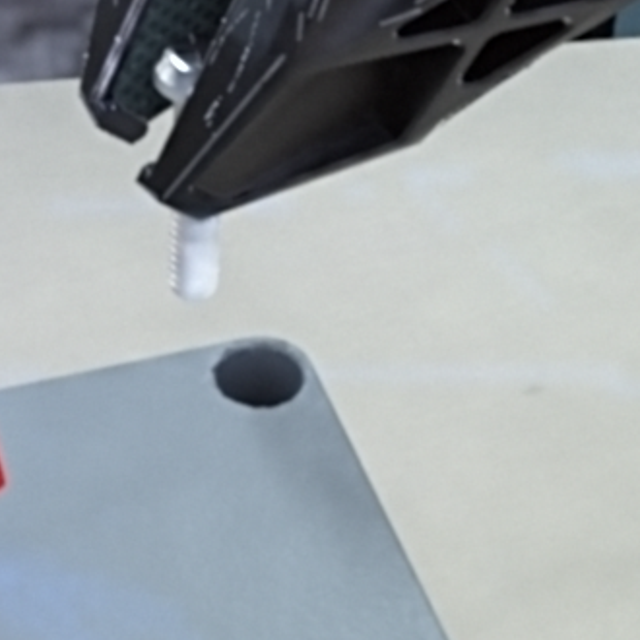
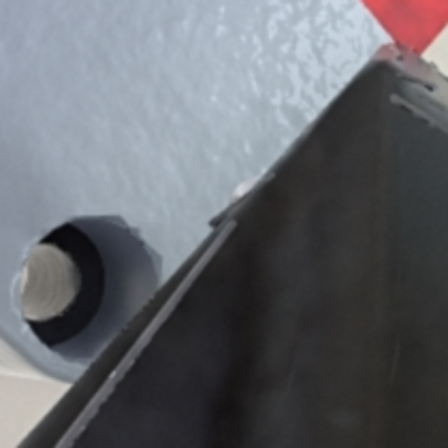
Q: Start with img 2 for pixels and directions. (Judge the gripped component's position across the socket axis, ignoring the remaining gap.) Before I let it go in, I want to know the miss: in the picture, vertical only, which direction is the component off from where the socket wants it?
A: Up
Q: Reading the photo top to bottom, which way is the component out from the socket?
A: Toward the top
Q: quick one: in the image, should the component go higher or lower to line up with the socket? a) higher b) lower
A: b
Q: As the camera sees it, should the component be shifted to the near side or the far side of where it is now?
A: the near side
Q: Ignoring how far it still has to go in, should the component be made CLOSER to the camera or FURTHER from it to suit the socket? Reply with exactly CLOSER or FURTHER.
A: CLOSER
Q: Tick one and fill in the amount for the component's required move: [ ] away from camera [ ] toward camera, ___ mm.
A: Toward camera, 3.9 mm
